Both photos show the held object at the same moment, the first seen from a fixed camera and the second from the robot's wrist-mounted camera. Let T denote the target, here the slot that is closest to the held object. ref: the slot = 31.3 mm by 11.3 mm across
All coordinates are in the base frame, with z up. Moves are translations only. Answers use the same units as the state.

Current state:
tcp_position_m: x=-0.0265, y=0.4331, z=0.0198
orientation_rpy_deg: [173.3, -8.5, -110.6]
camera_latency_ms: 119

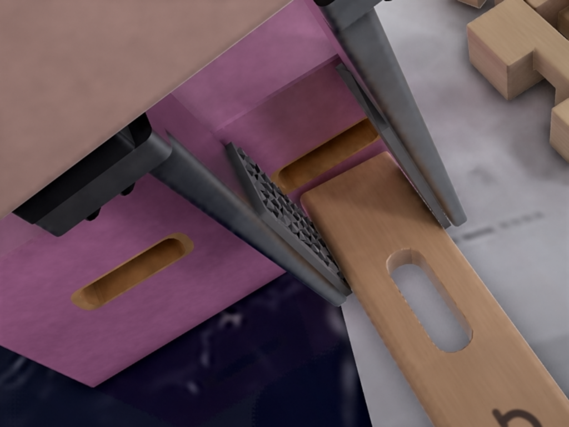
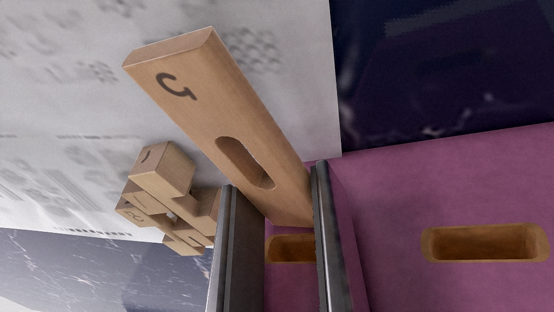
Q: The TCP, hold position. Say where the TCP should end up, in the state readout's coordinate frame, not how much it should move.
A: x=-0.0265, y=0.4331, z=0.0198
